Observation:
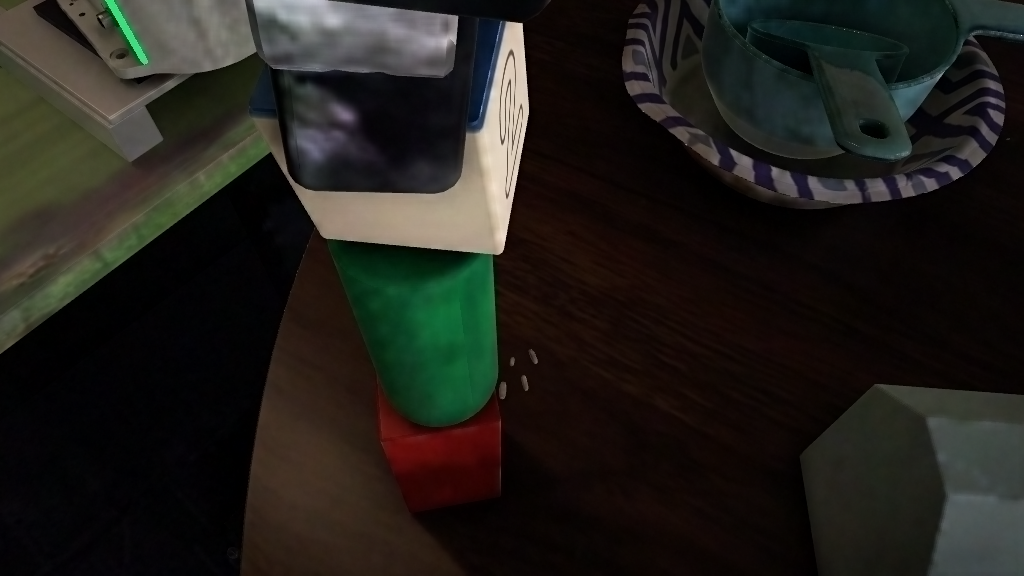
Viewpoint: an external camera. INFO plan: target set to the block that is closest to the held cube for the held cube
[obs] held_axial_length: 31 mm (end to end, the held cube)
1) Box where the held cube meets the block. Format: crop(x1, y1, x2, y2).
crop(240, 50, 590, 400)
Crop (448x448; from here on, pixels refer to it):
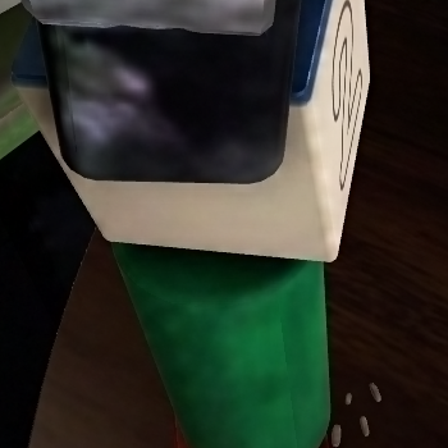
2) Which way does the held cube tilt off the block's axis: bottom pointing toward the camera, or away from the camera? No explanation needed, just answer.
away
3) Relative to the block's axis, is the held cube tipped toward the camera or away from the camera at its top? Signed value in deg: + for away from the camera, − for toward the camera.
-5
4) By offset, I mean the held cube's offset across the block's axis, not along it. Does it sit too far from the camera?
Yes.
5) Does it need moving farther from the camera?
No.
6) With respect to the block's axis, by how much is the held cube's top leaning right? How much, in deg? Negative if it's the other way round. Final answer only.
-6
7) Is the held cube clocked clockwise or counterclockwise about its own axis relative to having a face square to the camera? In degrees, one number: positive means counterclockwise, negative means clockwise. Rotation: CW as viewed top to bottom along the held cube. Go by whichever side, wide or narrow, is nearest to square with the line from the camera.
-25
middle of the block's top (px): (215, 215)
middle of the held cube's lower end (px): (243, 157)
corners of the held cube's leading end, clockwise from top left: (162, 64), (371, 77), (337, 266), (103, 243)
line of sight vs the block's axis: 40°
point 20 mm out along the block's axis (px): (196, 106)
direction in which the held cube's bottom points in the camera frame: [0.08, 0.46, 0.88]
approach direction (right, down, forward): [-0.01, 0.55, 0.84]
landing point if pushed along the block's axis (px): (246, 181)
